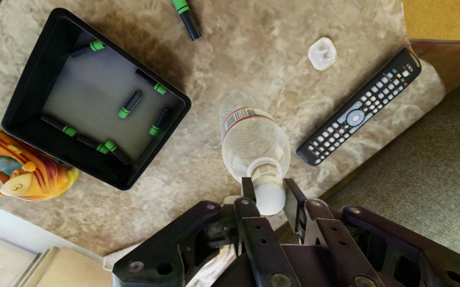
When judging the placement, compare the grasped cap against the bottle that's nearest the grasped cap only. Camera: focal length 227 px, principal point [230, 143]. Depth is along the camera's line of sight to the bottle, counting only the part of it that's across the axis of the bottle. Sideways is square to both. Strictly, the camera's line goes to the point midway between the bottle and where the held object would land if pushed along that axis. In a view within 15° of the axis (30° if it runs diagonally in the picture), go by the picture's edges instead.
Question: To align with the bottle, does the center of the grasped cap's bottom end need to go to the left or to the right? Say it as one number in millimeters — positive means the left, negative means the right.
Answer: -4.2
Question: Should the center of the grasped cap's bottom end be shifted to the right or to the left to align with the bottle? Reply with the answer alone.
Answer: Right
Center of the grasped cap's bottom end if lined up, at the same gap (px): [270, 187]
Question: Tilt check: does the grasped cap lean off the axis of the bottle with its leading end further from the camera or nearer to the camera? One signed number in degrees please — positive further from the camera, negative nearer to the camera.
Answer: 13.9
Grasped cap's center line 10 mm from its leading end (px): [268, 198]
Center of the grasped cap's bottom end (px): [265, 192]
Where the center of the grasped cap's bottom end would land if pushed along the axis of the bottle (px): [264, 188]
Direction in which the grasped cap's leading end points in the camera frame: [-0.01, -0.20, 0.98]
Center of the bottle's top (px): [268, 182]
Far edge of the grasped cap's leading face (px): [271, 208]
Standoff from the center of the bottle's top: 5.7 mm
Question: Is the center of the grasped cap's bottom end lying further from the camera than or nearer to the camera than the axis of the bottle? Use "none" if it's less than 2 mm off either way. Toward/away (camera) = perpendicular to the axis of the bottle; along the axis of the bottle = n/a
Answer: Further
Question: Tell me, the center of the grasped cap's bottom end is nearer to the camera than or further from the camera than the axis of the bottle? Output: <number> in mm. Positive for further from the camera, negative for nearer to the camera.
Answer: 3.3
